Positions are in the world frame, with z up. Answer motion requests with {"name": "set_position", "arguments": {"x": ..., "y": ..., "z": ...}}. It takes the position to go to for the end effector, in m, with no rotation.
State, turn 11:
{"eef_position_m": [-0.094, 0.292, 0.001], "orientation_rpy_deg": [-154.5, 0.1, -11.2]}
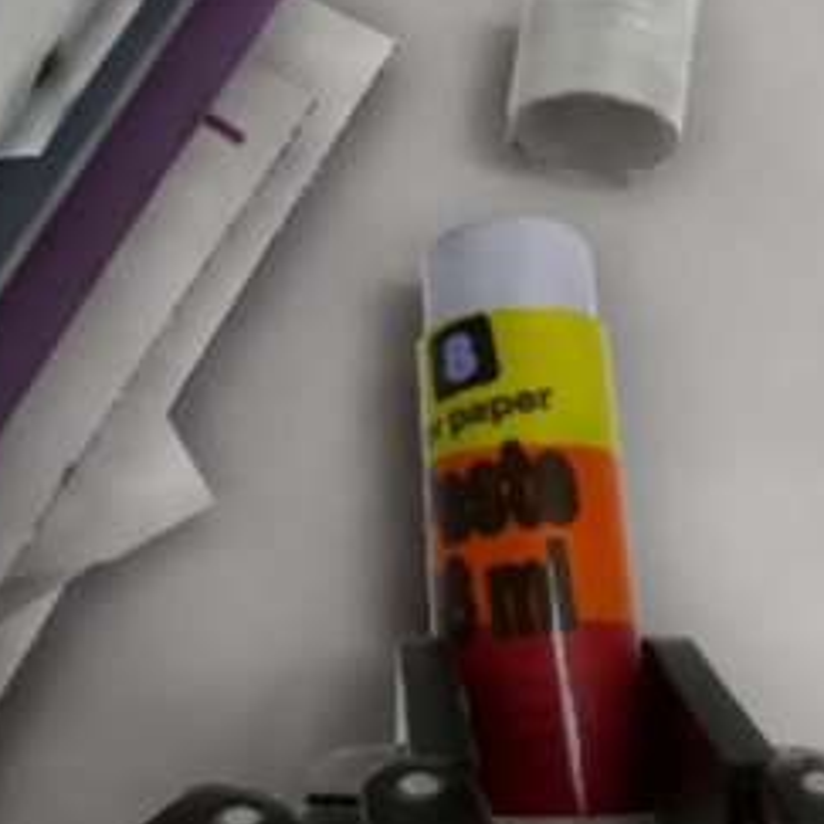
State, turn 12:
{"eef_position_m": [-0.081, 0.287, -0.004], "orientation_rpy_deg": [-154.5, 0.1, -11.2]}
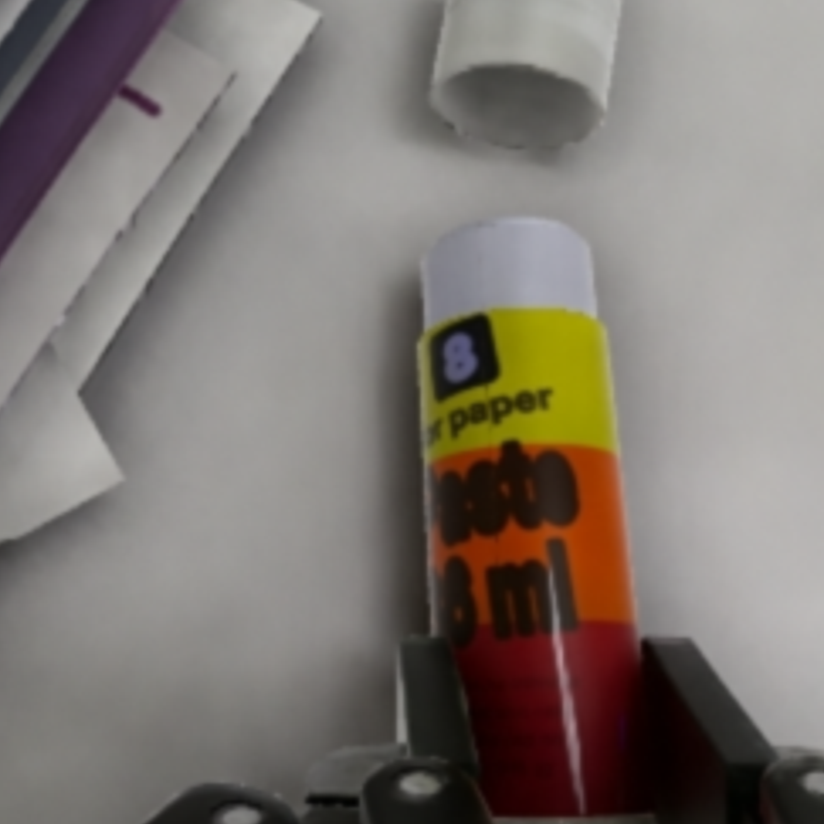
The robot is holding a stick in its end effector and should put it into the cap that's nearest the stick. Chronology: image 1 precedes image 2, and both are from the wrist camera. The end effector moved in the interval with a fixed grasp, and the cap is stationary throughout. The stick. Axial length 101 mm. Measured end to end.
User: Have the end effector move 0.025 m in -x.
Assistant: {"name": "set_position", "arguments": {"x": -0.106, "y": 0.287, "z": -0.004}}
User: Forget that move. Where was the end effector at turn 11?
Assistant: [-0.094, 0.292, 0.001]
